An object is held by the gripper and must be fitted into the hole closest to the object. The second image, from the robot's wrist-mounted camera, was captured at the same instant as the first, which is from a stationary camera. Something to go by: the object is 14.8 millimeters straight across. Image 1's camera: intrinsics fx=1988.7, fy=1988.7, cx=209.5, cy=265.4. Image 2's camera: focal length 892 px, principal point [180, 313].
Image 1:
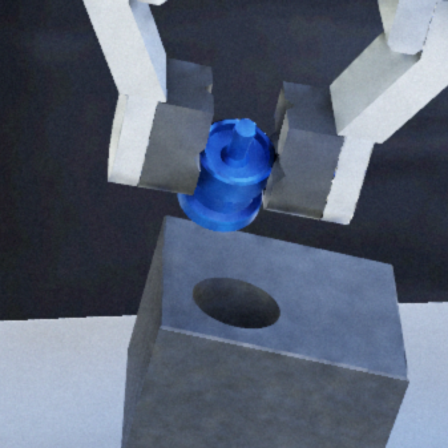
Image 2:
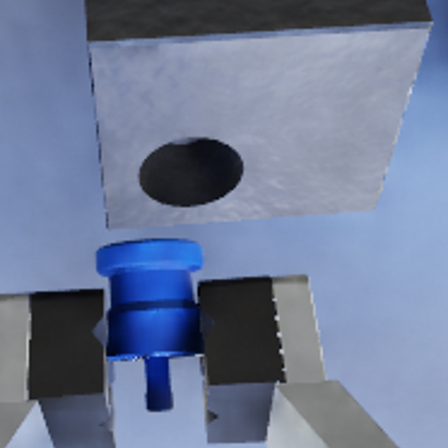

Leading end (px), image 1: [218, 198]
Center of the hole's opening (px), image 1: [236, 302]
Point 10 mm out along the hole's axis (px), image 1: [250, 255]
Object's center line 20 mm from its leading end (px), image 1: [242, 133]
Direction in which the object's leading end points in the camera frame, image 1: [-0.20, 0.51, 0.84]
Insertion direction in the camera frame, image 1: [-0.24, 0.83, 0.50]
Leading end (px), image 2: [148, 247]
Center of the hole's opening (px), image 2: [191, 174]
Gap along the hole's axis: 16.9 mm
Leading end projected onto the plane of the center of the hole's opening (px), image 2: [140, 154]
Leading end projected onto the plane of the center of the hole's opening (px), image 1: [195, 278]

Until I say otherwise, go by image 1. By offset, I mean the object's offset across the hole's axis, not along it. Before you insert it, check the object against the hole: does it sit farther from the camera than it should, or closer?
Farther

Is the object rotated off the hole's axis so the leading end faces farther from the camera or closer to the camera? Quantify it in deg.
Farther, 26.7°

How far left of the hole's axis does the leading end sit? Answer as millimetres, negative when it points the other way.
8.3

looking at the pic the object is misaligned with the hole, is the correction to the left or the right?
to the right

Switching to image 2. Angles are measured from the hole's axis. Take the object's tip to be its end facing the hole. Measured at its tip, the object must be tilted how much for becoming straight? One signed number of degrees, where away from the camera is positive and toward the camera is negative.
+26.8°

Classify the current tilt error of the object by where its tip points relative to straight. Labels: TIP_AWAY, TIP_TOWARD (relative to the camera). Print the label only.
TIP_TOWARD
